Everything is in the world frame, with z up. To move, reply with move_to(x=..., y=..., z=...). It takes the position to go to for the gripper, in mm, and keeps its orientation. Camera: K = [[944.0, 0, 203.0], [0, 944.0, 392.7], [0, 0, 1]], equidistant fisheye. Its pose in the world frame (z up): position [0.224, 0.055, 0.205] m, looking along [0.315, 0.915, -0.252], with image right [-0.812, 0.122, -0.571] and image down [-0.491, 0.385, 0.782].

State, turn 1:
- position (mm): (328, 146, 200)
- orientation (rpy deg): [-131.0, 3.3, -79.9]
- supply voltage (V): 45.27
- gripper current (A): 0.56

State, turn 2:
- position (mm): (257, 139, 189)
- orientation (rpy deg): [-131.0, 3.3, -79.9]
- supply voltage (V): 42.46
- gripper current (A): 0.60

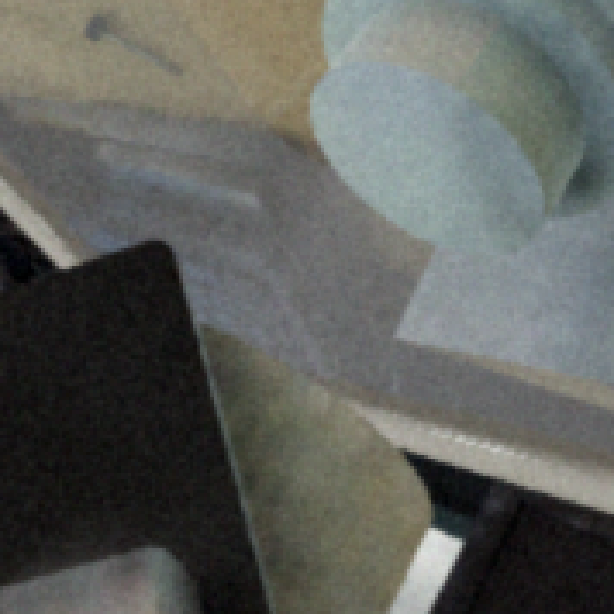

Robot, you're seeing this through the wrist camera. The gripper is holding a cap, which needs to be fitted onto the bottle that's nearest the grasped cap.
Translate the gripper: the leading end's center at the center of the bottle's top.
move_to(x=256, y=138, z=154)
